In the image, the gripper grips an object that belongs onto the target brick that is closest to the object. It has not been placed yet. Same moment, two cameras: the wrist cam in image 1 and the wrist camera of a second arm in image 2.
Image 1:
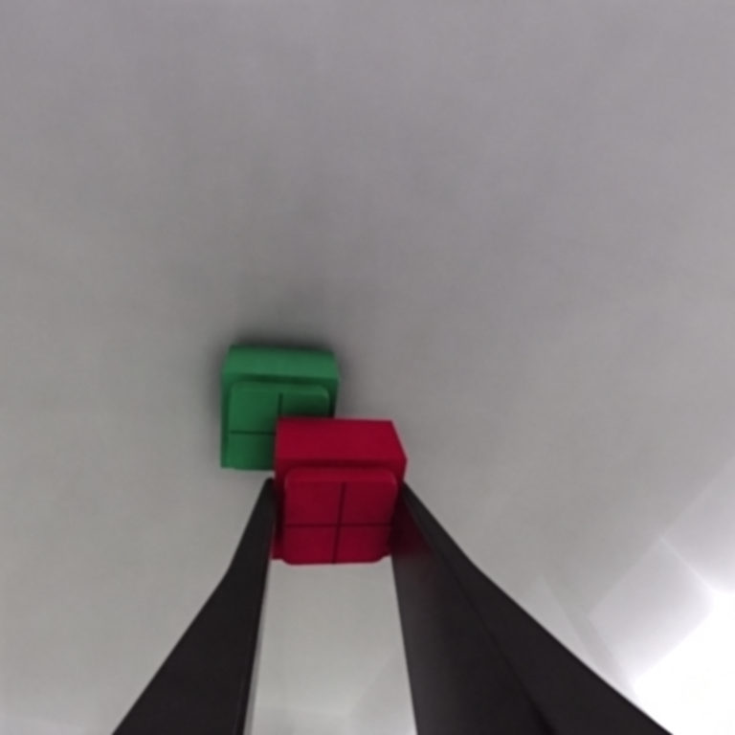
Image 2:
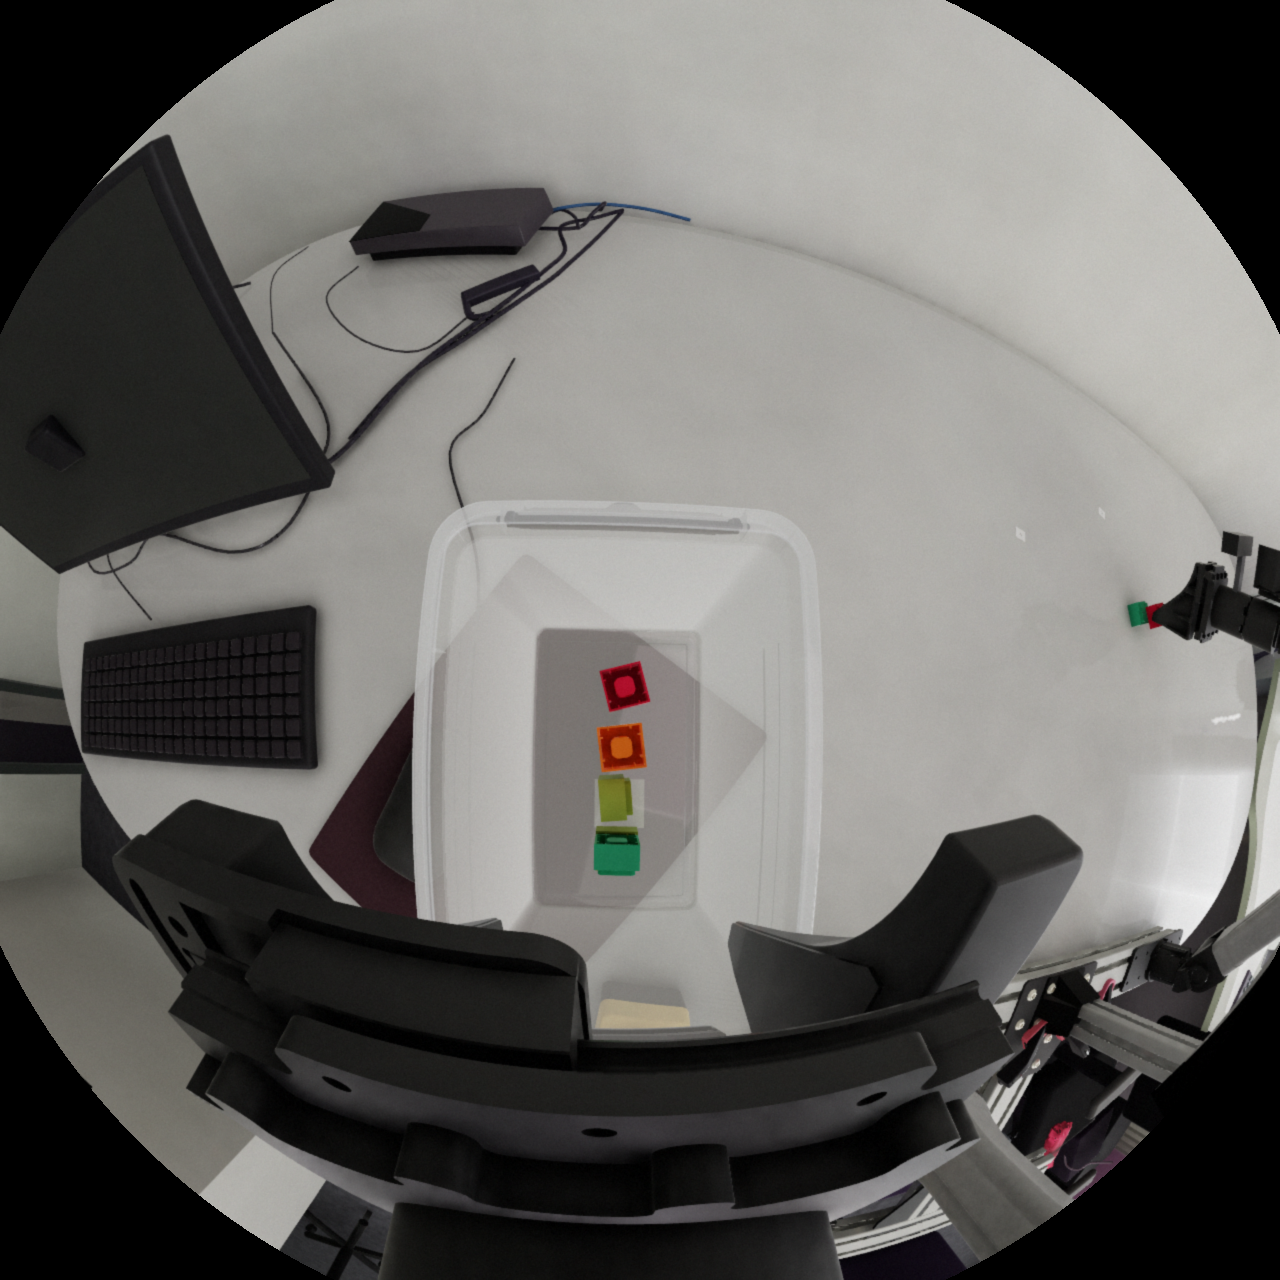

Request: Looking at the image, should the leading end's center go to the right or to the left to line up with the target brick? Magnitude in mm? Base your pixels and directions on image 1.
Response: Left, 14.5 mm

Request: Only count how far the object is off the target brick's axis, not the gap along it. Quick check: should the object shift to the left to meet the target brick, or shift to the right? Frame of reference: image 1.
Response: It should shift to the left.

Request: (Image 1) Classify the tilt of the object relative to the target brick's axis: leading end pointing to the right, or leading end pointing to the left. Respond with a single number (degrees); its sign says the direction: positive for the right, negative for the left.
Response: +0.4

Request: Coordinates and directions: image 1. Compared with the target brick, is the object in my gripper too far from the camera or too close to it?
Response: It's too far from the camera.

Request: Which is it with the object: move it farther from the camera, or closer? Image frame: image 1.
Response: Move it closer to the camera, 11.2 mm.

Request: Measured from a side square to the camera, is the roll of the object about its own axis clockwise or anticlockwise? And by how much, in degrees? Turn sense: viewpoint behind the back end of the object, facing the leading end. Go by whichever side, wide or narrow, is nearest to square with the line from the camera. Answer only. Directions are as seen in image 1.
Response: Clockwise, 11.1°

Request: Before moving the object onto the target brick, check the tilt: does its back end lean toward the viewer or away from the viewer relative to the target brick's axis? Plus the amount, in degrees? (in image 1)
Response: Toward, 1.3°
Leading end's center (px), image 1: [331, 465]
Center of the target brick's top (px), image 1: [277, 433]
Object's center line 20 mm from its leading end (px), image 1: [337, 513]
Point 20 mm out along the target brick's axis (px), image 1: [275, 480]
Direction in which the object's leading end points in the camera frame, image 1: [-0.15, -0.40, 0.90]
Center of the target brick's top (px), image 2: [1145, 611]
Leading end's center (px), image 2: [1151, 617]
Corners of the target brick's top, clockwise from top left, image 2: [1140, 603], [1147, 602], [1151, 620], [1144, 621]
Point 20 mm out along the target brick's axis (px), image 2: [1156, 608]
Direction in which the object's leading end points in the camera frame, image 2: [-0.04, 0.19, 0.98]
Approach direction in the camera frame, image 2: [-0.05, 0.17, 0.98]
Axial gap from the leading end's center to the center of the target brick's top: 1.5 mm
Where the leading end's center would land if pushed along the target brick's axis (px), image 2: [1151, 617]
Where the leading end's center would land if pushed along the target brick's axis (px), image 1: [330, 462]
